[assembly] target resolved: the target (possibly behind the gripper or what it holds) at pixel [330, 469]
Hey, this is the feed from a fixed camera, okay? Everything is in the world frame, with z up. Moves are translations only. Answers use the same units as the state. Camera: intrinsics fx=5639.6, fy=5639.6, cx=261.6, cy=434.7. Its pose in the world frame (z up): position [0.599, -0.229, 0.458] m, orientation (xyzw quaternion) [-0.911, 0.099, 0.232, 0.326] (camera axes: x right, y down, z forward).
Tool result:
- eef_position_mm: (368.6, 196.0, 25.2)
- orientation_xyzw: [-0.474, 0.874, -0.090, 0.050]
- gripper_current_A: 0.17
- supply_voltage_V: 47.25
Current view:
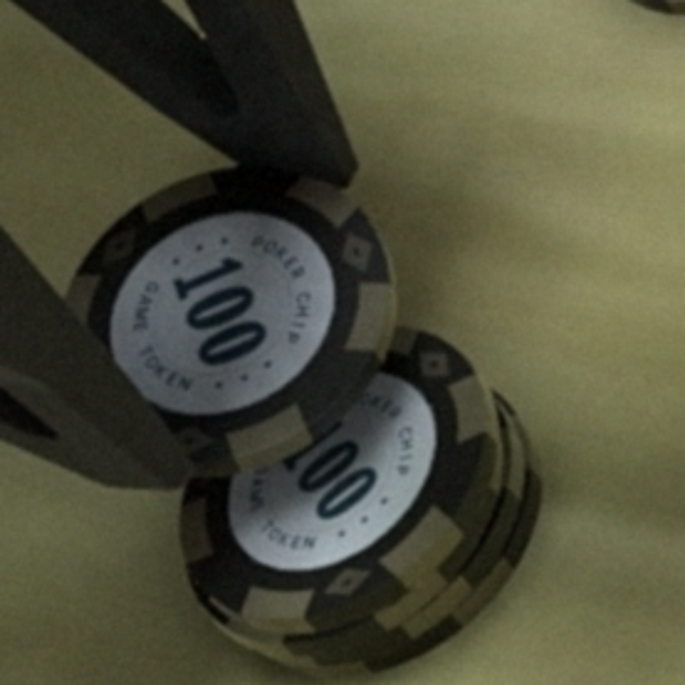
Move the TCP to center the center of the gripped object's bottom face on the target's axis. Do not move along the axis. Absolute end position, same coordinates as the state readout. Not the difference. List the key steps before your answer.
Now at (368.6, 196.0, 25.2)
Move by (6.2, -15.7, 0.0)
x: 368.6 + 6.2 = 374.8
y: 196.0 - 15.7 = 180.3
z: 25.2 + 0.0 = 25.2
Answer: (374.8, 180.3, 25.2)

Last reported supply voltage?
47.25 V
